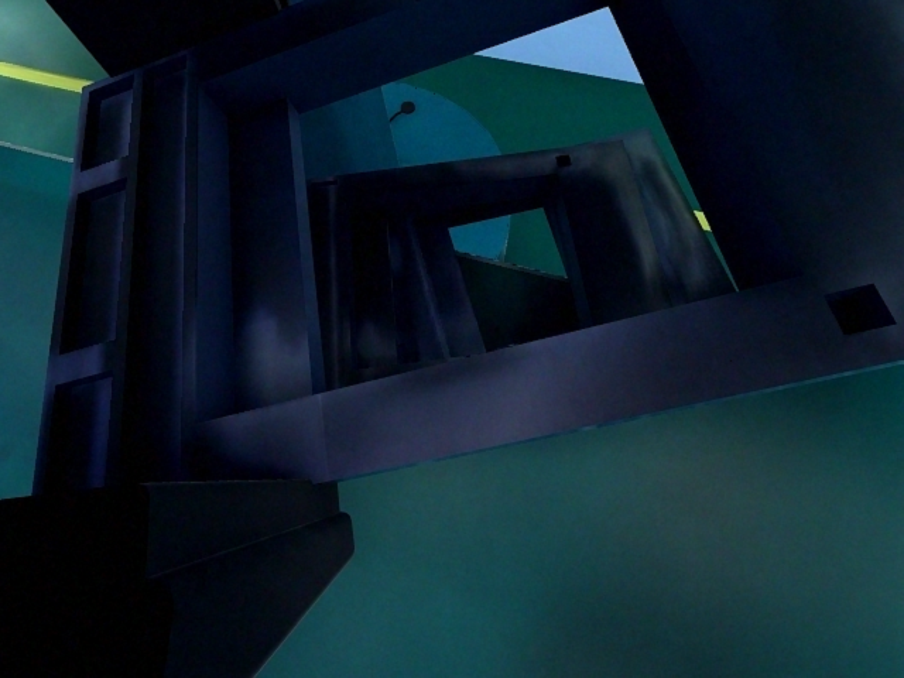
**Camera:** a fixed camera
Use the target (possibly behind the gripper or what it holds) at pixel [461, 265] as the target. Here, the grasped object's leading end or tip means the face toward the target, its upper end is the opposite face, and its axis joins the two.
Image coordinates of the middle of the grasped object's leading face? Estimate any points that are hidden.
[442, 204]

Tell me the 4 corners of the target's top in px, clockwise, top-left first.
[270, 182], [623, 138], [693, 364], [264, 417]

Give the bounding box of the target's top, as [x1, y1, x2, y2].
[264, 138, 693, 417]

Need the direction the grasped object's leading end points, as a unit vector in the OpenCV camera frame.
[0.20, 0.27, 0.94]

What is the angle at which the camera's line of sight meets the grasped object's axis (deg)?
36.6 degrees

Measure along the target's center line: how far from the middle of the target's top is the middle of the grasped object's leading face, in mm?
37.5 mm

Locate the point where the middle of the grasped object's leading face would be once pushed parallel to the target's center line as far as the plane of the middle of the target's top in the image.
[453, 321]

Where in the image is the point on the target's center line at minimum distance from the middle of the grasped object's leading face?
[456, 114]

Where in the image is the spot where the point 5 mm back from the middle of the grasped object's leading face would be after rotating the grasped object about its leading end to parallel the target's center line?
[438, 173]

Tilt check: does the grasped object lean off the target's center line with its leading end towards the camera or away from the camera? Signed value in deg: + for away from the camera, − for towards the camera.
0.8

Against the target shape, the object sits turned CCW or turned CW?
CCW

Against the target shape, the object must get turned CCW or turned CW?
CW

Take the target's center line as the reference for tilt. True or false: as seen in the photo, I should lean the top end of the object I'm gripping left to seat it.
False

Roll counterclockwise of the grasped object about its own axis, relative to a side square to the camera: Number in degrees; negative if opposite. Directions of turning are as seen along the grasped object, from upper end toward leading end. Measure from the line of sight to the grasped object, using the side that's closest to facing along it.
-7.2

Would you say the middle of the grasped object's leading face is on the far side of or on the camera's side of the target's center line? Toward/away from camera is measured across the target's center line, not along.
camera's side

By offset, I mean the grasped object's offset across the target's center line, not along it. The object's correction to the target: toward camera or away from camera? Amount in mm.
Away from camera, 12.2 mm.
